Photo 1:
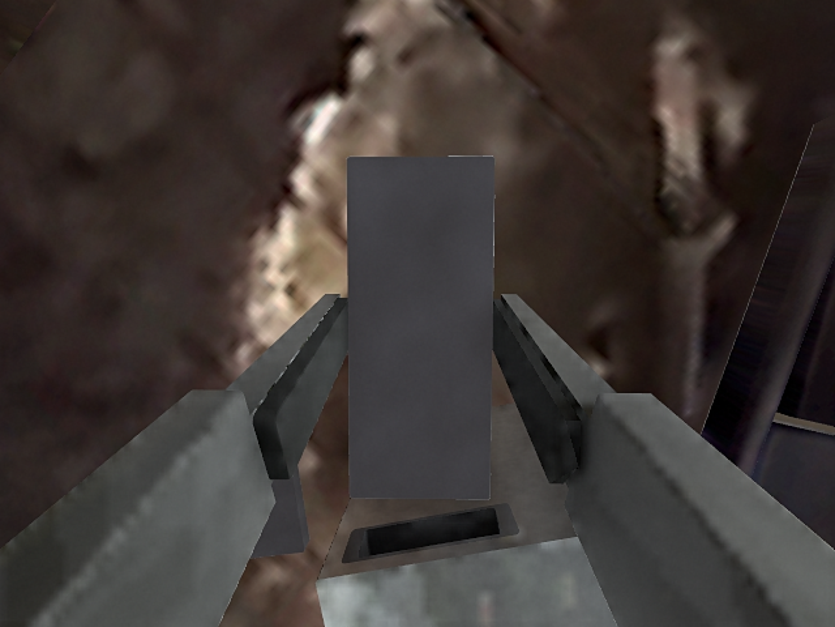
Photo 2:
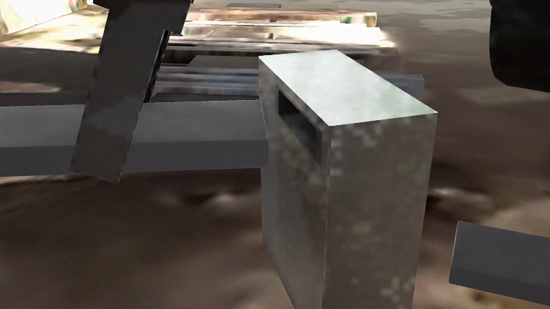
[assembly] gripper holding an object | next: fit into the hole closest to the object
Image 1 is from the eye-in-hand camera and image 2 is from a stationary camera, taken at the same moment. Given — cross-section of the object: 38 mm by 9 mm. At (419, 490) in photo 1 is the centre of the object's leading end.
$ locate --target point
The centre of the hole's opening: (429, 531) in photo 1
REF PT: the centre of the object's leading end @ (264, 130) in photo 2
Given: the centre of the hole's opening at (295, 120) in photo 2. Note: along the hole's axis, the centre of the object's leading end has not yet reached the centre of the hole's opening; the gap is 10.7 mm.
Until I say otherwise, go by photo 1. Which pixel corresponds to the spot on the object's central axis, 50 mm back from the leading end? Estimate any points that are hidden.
(420, 312)

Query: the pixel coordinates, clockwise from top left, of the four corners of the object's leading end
(356, 479), (484, 481), (491, 501), (348, 500)

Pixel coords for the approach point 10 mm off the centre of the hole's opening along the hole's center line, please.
(421, 496)

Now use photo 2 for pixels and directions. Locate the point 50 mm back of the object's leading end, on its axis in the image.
(107, 135)

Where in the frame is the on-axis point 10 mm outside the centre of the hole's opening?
(266, 124)

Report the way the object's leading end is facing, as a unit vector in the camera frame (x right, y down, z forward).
[1.00, -0.03, 0.08]

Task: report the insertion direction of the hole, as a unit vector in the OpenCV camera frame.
[0.96, -0.13, 0.26]

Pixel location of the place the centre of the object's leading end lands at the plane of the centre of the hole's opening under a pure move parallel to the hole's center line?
(296, 126)

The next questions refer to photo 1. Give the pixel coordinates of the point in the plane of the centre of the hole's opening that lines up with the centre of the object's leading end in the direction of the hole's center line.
(427, 526)

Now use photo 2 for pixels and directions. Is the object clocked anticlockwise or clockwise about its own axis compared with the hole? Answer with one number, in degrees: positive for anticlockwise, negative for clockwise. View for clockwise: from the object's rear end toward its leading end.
+1

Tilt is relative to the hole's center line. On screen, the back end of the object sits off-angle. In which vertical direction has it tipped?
Up

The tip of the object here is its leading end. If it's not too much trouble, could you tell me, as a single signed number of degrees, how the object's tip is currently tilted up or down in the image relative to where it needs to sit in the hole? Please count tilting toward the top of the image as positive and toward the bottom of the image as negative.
-5°

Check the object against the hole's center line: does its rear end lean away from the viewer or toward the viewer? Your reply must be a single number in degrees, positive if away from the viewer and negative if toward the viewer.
+11

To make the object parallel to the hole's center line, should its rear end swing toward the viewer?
yes

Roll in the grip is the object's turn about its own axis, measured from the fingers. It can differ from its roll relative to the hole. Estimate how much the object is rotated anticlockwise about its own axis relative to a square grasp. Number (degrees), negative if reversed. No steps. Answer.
0

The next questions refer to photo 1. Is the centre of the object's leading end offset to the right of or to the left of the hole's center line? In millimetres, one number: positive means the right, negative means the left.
-0.2

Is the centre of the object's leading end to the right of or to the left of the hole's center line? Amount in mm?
left, 0.2 mm

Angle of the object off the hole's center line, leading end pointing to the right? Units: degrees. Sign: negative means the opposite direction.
-12

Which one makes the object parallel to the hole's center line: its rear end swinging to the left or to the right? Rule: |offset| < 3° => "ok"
left
